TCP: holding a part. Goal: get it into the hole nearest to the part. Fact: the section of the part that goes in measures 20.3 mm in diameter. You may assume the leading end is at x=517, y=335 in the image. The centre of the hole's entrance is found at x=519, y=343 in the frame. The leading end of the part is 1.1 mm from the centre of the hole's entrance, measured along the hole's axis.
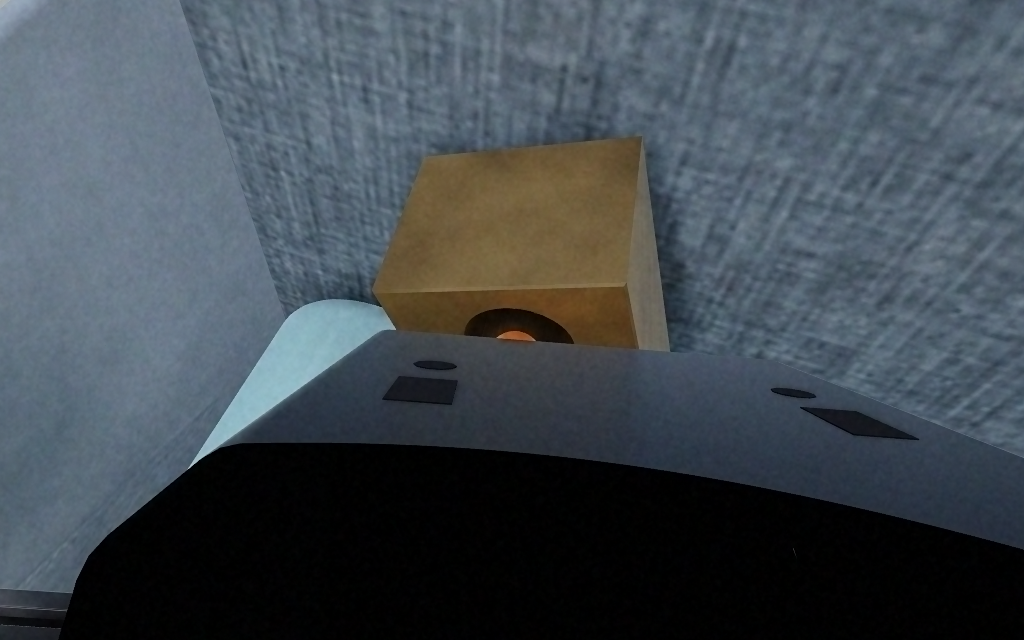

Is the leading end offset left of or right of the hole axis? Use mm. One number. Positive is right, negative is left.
-1

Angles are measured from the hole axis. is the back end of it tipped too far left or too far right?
right

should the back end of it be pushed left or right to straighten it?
left

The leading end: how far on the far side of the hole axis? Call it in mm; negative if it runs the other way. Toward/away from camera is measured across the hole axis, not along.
-4

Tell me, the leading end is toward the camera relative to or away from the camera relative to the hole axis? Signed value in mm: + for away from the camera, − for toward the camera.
-4
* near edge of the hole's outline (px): x=526, y=310
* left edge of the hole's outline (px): x=464, y=331
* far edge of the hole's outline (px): x=512, y=372
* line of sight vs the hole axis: 56 deg
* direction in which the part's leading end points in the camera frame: [0.09, -0.79, 0.61]
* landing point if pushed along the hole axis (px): x=518, y=330
